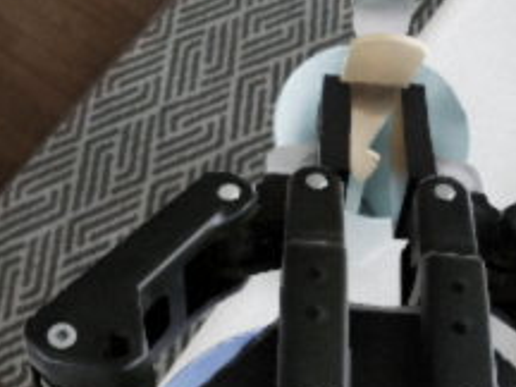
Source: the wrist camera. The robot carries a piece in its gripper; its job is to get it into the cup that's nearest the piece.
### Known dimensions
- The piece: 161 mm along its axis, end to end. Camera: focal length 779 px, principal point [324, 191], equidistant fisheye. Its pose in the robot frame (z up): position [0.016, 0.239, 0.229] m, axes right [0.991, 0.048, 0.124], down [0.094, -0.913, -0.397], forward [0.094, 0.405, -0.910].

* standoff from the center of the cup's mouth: 3 mm
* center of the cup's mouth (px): [374, 126]
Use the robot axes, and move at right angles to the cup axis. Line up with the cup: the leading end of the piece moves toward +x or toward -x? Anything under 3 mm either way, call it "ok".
+x
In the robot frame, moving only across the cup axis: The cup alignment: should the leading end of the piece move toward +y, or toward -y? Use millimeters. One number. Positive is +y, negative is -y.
+27
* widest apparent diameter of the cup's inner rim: 193 px
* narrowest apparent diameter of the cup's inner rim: 167 px
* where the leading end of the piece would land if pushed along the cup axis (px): [331, 179]
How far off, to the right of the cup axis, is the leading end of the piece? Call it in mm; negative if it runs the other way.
-10
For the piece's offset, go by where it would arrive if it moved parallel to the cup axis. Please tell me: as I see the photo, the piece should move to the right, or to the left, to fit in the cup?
To the right
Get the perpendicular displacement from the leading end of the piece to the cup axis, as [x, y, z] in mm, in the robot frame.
[17.7, 27.1, 0.0]
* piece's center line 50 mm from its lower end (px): [344, 149]
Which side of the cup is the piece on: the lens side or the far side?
the lens side
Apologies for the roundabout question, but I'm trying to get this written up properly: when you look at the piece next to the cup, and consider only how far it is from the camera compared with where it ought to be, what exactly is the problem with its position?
It's too close to the camera
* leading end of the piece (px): [332, 176]
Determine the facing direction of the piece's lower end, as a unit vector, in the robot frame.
[0.03, 0.24, -0.97]
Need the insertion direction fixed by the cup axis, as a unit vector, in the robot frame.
[0.00, 0.00, -1.00]
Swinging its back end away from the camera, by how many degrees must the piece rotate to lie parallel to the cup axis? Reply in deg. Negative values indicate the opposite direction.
+14
